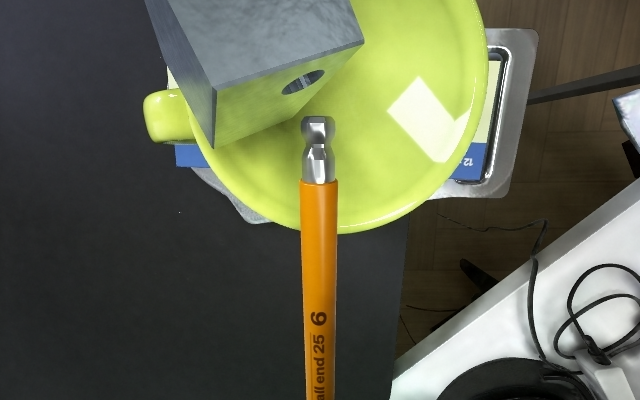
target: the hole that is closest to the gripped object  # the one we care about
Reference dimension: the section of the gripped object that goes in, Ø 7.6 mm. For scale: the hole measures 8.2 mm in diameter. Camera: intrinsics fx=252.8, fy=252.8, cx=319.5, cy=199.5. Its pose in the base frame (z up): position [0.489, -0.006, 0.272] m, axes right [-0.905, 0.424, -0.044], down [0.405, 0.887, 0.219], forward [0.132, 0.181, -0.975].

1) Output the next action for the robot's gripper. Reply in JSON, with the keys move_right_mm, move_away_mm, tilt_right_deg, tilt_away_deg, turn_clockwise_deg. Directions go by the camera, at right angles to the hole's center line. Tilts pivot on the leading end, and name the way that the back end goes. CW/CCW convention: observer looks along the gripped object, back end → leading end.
{"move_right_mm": 0.0, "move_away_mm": -0.5, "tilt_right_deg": 25, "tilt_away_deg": -7, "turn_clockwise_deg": 0}

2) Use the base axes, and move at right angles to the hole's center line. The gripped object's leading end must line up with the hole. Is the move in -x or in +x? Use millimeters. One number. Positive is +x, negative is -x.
0.0

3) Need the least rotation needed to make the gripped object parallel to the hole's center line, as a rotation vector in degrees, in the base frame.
[7, 0, 25]

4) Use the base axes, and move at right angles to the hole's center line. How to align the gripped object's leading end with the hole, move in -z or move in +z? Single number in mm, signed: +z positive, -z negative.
0.5
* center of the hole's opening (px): [302, 82]
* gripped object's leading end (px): [318, 115]
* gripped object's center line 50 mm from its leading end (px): [319, 332]
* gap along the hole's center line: 5.9 mm
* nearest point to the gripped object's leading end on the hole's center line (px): [317, 115]
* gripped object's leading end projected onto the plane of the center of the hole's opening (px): [303, 83]
